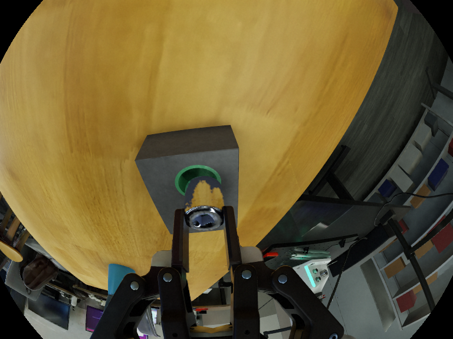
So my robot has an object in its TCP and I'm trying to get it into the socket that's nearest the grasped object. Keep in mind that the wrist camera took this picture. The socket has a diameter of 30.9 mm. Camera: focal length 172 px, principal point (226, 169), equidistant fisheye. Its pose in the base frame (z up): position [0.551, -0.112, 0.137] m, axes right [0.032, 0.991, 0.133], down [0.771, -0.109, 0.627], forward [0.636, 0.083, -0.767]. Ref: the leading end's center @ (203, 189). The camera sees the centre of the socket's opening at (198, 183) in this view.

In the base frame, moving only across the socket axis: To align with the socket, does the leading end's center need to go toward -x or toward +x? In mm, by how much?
+x, 1 mm

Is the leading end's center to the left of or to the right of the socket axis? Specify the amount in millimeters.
Right, 4 mm

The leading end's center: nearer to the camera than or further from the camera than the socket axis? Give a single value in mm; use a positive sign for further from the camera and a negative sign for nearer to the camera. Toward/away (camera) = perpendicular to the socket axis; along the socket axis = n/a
-2

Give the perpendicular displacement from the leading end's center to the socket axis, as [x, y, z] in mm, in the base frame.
[1.1, -4.2, 0.0]

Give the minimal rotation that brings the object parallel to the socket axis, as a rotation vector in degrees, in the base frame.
[-1, 0, 0]

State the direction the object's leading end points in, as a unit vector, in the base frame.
[0.01, 0.02, -1.00]
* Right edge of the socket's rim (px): (217, 182)
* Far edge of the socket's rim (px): (198, 196)
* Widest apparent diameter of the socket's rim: 40 px
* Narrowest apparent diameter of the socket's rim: 29 px
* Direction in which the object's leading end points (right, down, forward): [-0.11, -0.63, 0.77]
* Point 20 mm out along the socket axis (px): (198, 203)
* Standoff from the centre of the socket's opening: 8 mm
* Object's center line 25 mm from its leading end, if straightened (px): (205, 217)
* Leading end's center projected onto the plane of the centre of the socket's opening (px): (203, 181)
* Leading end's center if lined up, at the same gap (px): (198, 191)
